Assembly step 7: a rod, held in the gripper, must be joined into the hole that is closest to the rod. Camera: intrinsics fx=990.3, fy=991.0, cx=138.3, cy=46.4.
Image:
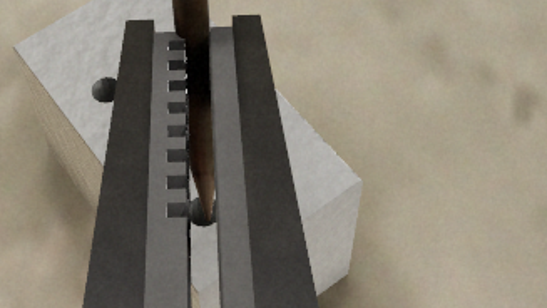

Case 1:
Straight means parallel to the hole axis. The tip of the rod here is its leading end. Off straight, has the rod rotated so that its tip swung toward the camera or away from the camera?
Toward the camera

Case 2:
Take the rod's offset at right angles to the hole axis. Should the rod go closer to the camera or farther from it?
Farther

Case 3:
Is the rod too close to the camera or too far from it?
Too close
